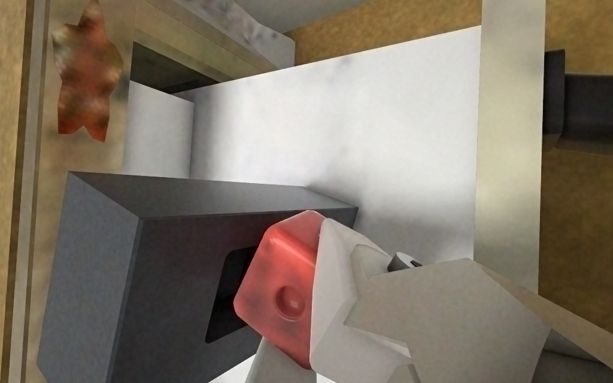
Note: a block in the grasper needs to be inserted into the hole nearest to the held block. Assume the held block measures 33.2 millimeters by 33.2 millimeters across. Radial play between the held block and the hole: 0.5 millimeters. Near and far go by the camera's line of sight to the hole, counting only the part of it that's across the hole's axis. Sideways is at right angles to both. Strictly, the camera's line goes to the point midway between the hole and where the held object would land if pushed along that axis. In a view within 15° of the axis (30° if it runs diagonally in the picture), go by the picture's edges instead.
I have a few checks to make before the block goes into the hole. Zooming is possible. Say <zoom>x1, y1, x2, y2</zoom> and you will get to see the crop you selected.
<zoom>110, 70, 420, 380</zoom>
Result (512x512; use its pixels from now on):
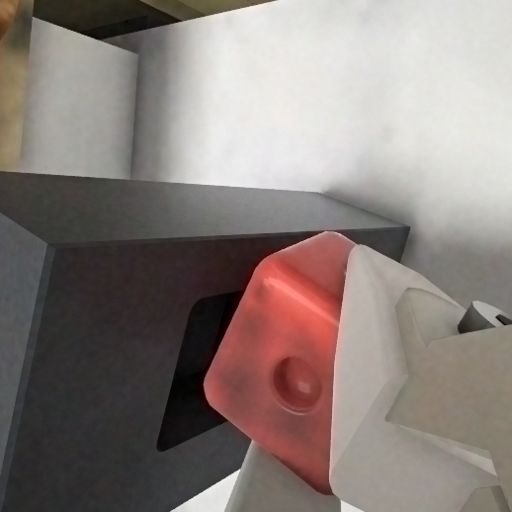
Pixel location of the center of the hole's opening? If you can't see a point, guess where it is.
(232, 359)
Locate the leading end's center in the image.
(266, 302)
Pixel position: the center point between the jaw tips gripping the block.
(343, 343)
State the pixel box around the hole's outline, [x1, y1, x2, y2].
[153, 280, 296, 456]
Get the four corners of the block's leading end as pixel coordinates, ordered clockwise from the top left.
(257, 254), (329, 225), (273, 336), (191, 395)
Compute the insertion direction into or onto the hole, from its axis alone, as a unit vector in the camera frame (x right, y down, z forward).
[-0.80, -0.30, 0.52]
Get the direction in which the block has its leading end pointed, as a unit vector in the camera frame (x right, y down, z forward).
[-0.82, -0.50, 0.29]
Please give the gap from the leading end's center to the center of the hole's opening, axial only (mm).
6 mm
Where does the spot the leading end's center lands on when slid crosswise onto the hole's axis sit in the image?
(253, 373)
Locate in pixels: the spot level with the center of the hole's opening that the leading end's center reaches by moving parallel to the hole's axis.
(244, 290)
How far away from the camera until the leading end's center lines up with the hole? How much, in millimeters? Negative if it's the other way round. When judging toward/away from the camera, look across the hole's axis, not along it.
+10
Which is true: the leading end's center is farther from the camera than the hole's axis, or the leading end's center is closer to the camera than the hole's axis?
Closer
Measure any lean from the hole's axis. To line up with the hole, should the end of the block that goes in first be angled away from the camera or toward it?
away
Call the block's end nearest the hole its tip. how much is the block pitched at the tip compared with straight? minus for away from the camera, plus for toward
+16°
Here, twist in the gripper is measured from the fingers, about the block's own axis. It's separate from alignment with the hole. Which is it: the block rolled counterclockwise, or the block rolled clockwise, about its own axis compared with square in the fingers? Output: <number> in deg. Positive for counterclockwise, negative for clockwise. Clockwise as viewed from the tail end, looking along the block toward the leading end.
+7
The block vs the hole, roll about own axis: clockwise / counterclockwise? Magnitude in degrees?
Counterclockwise, 3 degrees
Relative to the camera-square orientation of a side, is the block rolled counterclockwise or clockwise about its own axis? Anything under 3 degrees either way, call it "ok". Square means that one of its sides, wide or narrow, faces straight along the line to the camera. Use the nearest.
Counterclockwise
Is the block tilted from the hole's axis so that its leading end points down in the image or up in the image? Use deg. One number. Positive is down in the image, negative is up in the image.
-5
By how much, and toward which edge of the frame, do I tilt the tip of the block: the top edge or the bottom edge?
5° toward the bottom edge
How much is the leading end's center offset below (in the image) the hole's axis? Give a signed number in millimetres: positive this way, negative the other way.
-14
